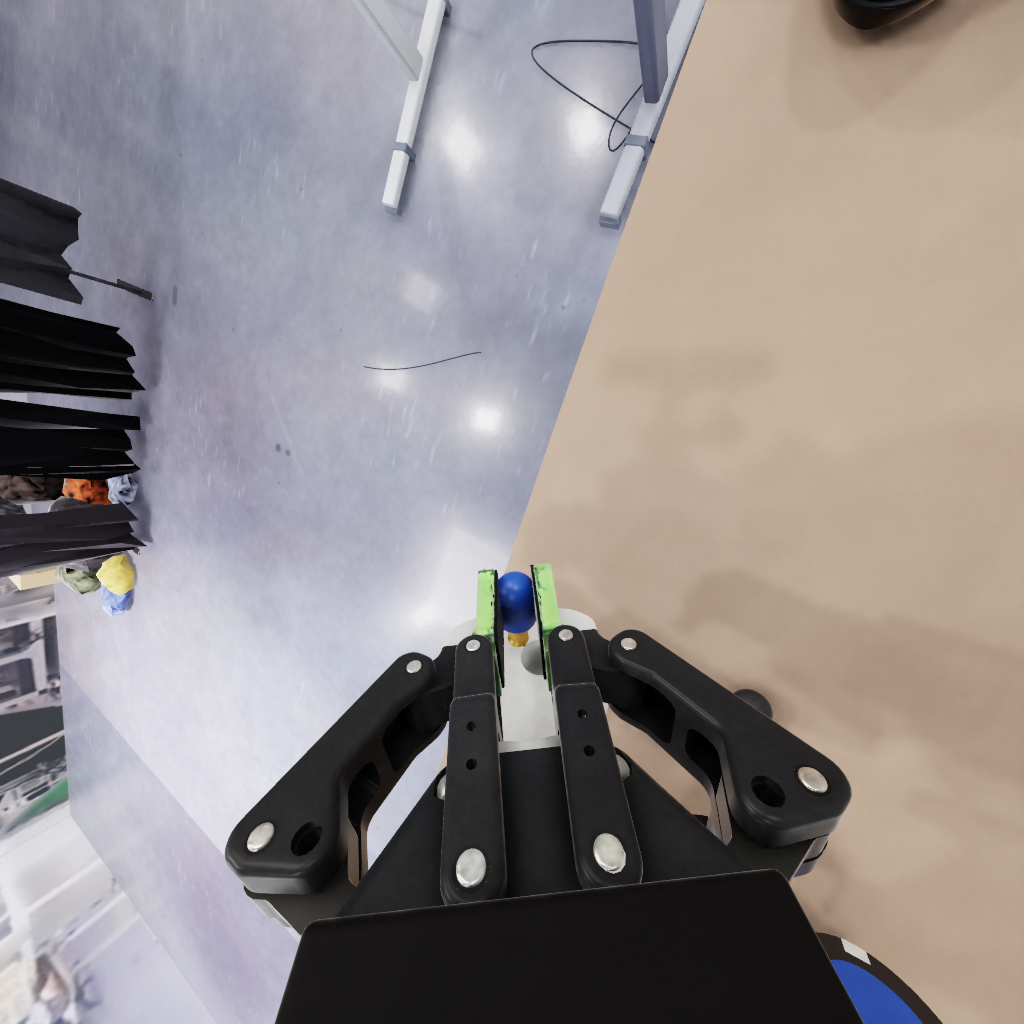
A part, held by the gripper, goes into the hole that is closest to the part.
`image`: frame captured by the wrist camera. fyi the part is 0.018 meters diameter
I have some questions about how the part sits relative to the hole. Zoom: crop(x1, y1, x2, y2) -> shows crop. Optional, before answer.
crop(450, 570, 600, 720)
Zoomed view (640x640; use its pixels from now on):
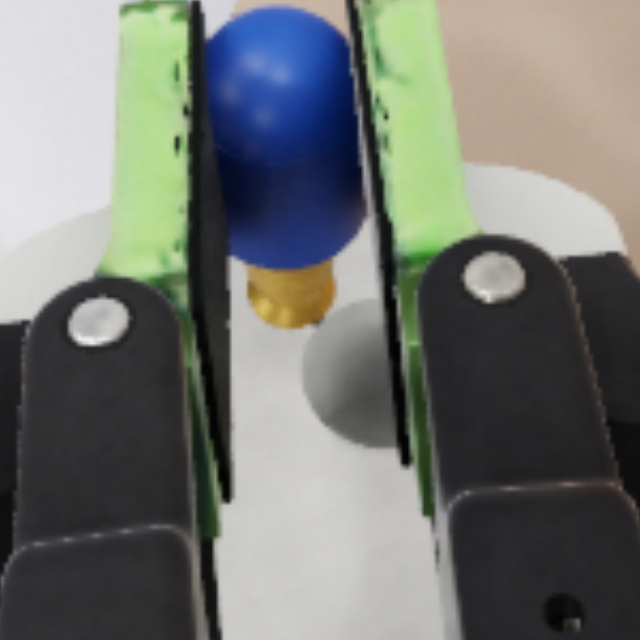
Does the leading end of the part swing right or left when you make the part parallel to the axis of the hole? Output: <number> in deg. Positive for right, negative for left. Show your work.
Leading end at (292, 298)
30 mm back along its center line: (280, 126)
If it were straight, that would be at (282, 127)
The difference has a component of 2.5 px left
At about 9.83 px/mm, that's 2.5 / 9.83 = 0.3 mm
Its rear end leans asin(0.3 / 30) = 1° that way, so its leading end points right
So: -1
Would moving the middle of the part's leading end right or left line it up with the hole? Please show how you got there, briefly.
Leading end at (292, 298), hole at (382, 370)
Gap along the axis ≈ 19.2 mm
Pushed straight in, it lands at (297, 391)
Its miss has a component of 85.8 px left
Scale that way ≈ 8.28 px/mm
Offset = 85.8 / 8.28 = 10.4 mm
So: right
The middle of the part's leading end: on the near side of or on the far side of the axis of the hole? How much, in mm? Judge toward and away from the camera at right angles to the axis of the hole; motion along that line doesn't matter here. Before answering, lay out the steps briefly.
Leading end at (292, 298), hole at (382, 370)
Gap along the axis ≈ 19.2 mm
Pushed straight in, it lands at (297, 391)
Its miss has a component of 19.3 px to the near side
Scale that way ≈ 7.63 px/mm
Offset = 19.3 / 7.63 = 2.5 mm
So: near side, 2.5 mm
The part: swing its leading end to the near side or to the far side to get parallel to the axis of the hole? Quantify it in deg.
0°
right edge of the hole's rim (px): (465, 369)
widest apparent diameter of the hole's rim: 165 px
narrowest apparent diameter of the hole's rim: 150 px
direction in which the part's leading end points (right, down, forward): [0.05, 0.79, 0.61]
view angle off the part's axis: 34°
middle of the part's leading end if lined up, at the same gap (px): (383, 277)
